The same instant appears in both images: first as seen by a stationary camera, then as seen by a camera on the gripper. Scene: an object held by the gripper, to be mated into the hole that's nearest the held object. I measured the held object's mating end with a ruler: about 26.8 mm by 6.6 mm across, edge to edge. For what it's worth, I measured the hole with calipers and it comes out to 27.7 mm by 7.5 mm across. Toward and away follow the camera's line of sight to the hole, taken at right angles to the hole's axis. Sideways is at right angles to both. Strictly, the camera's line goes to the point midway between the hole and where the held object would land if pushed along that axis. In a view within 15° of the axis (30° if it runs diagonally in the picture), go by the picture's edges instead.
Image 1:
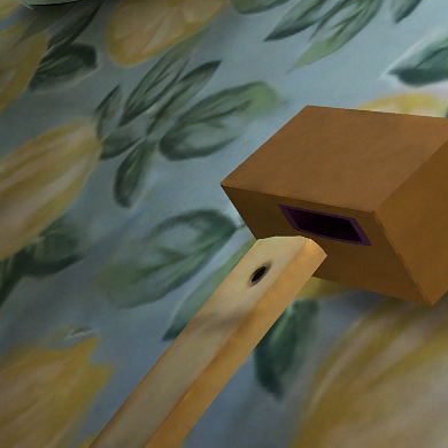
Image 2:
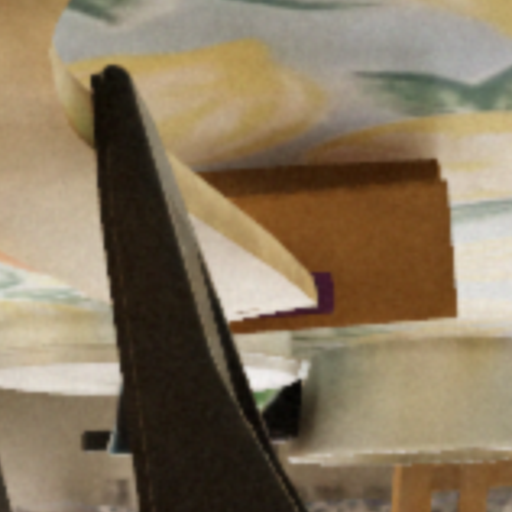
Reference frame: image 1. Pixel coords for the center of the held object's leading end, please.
[296, 242]

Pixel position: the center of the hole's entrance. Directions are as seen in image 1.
[324, 225]

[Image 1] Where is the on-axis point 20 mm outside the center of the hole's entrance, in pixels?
[266, 279]

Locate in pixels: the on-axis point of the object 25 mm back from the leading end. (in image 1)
[233, 321]

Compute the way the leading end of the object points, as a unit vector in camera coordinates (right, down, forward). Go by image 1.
[0.57, -0.71, 0.41]

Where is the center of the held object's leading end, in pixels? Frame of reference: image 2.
[256, 301]

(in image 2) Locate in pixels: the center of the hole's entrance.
[252, 296]

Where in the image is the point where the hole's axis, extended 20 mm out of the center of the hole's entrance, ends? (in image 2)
[242, 299]

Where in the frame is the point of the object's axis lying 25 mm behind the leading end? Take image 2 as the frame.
[235, 291]

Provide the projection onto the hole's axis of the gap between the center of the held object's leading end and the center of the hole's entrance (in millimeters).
7.9

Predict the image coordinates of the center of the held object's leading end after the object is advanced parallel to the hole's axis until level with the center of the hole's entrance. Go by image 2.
[260, 300]

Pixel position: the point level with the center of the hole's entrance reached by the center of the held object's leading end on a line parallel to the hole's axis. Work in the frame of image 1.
[318, 221]

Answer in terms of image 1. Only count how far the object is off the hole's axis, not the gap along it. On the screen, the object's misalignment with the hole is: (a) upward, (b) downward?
(a) upward

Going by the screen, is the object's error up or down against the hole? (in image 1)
The error is up on the screen.

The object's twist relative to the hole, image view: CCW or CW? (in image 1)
CCW

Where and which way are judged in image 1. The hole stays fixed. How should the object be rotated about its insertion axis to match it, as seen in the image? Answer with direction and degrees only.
clockwise 7 degrees

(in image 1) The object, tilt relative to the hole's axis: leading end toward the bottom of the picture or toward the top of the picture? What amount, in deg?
7° up

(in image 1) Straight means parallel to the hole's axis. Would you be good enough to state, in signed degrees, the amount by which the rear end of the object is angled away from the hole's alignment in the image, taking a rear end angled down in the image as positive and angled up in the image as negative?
+7°

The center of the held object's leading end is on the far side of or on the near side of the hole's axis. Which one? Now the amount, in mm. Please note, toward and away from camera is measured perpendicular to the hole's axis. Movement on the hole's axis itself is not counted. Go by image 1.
1.0 mm to the far side

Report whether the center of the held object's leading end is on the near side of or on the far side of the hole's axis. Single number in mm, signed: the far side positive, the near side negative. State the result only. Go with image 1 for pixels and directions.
1.0

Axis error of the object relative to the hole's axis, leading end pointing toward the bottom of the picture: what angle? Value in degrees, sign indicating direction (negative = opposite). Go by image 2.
6

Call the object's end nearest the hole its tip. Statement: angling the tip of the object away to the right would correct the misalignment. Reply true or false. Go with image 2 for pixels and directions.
false
